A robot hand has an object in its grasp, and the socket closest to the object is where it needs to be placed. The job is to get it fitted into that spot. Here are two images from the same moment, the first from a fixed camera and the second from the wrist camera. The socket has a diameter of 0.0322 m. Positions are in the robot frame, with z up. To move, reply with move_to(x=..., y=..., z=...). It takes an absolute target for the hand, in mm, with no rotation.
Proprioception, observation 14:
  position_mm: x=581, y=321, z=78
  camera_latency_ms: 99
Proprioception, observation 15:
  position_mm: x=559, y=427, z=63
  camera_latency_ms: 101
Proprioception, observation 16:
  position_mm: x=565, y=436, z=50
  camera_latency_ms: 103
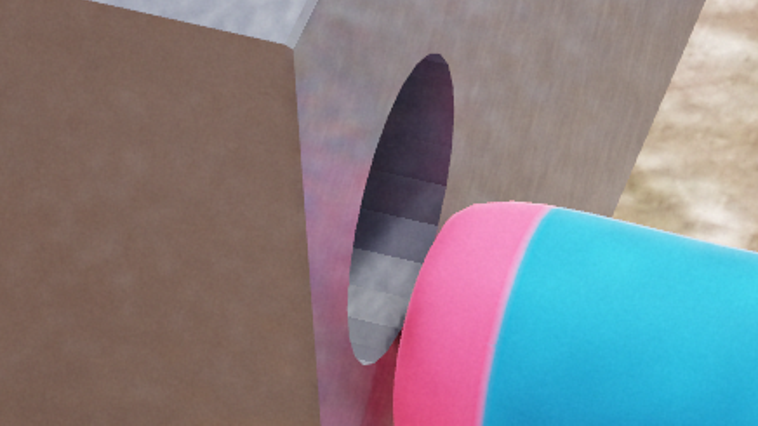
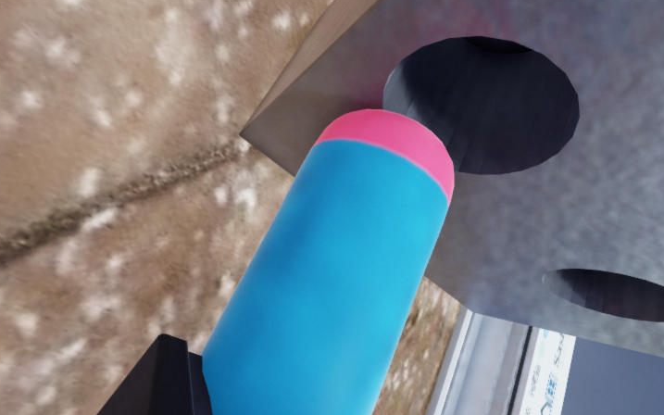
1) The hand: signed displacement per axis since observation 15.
x=6, y=9, z=-13
